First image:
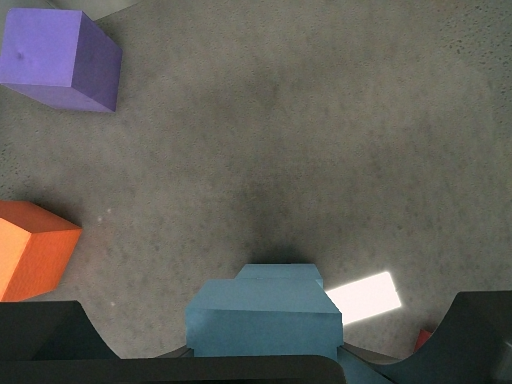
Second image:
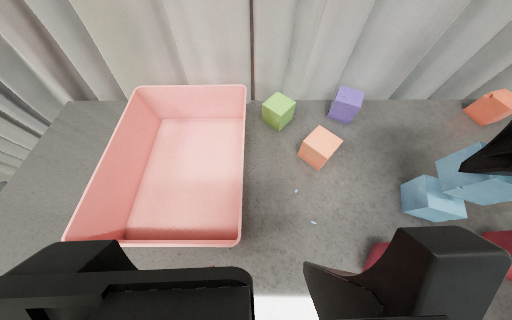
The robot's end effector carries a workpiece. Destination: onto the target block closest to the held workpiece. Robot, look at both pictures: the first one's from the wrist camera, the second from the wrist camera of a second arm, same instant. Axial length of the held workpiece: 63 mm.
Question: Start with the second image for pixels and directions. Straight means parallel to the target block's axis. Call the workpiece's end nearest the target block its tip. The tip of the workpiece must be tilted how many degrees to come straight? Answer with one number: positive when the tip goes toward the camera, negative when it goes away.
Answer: -5°
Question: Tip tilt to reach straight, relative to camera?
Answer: 5° away from the camera.
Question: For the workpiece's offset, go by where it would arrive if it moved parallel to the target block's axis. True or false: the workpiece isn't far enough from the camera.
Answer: True
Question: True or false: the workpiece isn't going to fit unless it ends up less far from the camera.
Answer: False
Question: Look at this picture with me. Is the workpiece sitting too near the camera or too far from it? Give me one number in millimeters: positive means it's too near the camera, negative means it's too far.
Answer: +2 mm
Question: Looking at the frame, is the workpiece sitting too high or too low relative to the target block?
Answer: Too high
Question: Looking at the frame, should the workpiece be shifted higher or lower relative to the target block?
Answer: Lower
